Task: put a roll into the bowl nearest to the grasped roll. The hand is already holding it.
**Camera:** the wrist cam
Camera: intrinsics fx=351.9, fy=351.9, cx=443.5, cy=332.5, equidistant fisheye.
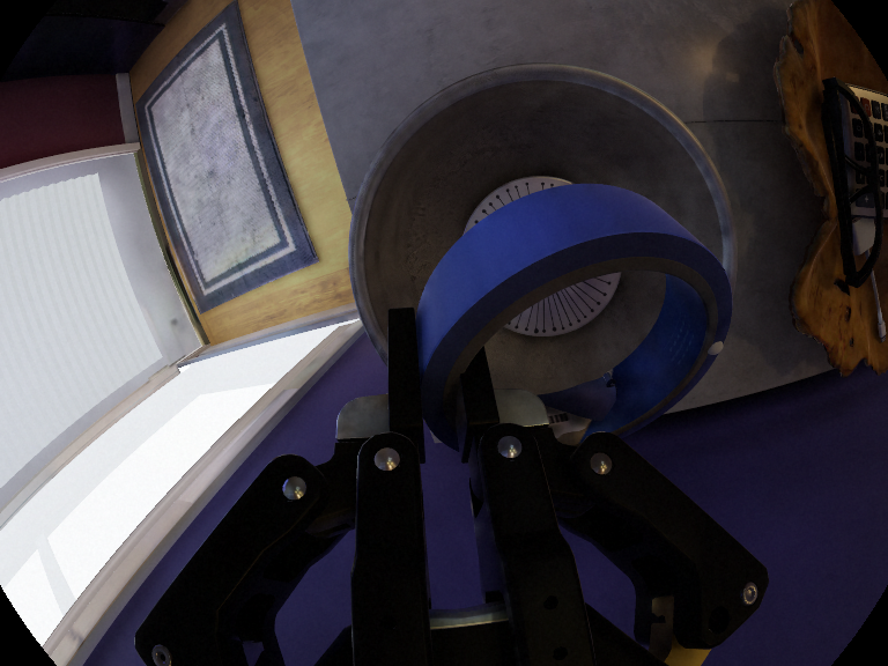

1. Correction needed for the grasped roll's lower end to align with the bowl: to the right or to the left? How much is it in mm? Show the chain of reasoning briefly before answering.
Leading end at (564, 325), bowl at (549, 279)
Gap along the axis ≈ 52.2 mm
Pushed straight in, it lands at (553, 278)
Its miss has a component of 4.1 px to the right
Scale that way ≈ 2.17 px/mm
Offset = 4.1 / 2.17 = 1.9 mm
=> 1.9 mm left

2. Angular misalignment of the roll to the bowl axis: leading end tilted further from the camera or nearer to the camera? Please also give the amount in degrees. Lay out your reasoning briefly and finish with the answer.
Leading end at (564, 325)
20 mm back along its center line: (586, 373)
If it were straight, that would be at (571, 355)
The difference has a component of 24.7 px further from the camera
At about 3.12 px/mm, that's 24.7 / 3.12 = 7.9 mm
Its tail end leans asin(7.9 / 20) = 23° that way, so its leading end points nearer to the camera
=> 23° nearer

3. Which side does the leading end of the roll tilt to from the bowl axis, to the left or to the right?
Left

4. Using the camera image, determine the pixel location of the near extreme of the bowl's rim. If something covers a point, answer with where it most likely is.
(487, 79)

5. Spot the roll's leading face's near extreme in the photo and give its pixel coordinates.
(546, 188)

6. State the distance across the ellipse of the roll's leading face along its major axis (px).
288

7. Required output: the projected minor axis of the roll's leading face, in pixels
207

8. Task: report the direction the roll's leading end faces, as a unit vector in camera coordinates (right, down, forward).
[-0.09, -0.70, 0.71]

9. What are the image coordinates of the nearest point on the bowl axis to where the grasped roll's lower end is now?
(558, 326)
